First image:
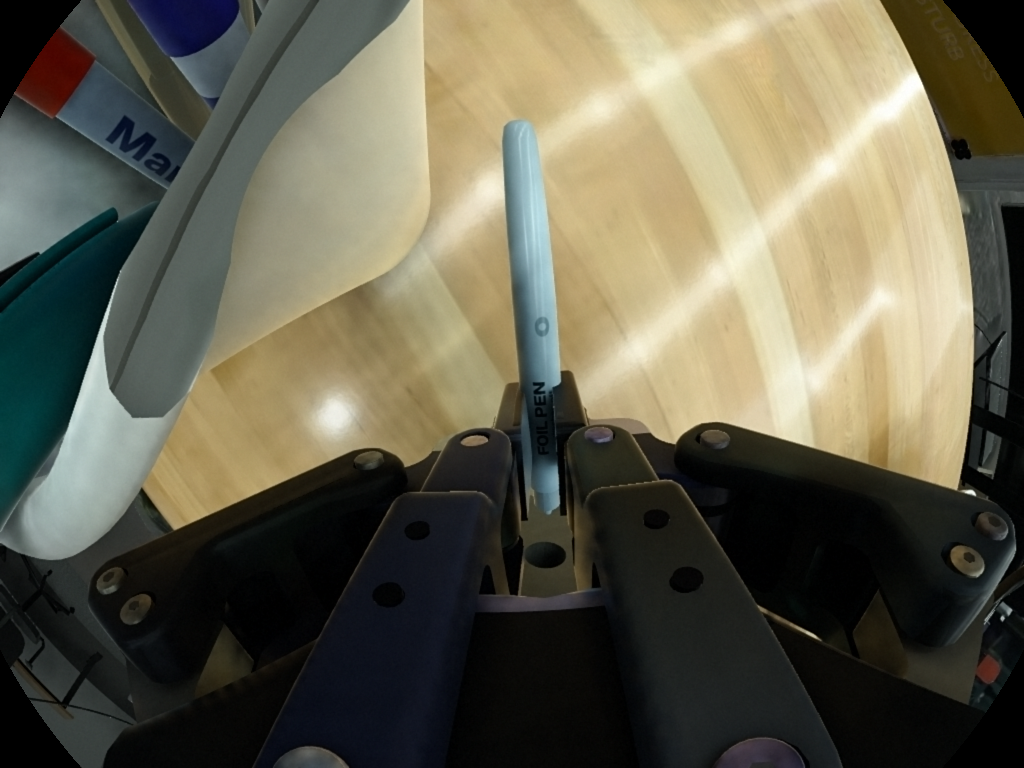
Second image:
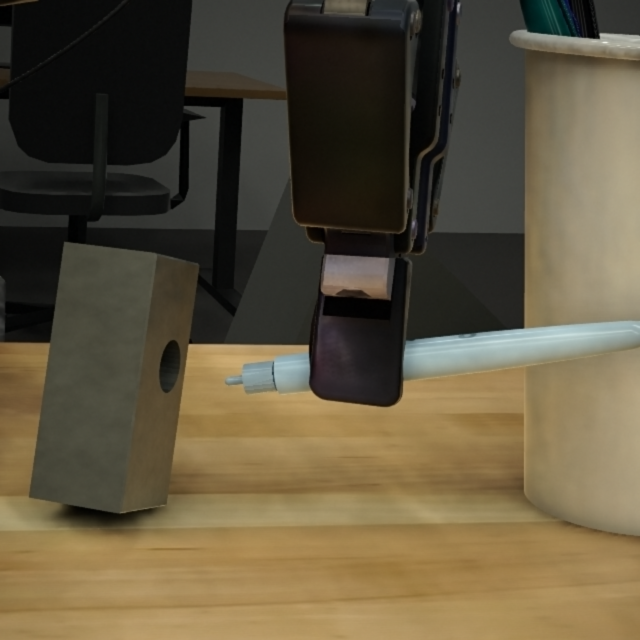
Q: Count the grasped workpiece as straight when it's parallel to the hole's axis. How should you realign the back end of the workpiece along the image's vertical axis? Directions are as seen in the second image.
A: Tilt it down
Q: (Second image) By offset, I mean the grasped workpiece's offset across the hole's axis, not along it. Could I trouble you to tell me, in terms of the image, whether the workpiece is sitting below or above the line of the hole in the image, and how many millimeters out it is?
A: Below, 2.0 mm
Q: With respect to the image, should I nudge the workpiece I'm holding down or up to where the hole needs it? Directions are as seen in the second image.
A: up
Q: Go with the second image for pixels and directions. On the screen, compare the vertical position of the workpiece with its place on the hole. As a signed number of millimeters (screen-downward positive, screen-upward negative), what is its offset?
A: +2.0 mm
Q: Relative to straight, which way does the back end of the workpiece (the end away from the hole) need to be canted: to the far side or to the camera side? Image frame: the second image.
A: Camera side
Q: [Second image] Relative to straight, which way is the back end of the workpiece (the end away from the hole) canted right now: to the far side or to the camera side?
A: Far side
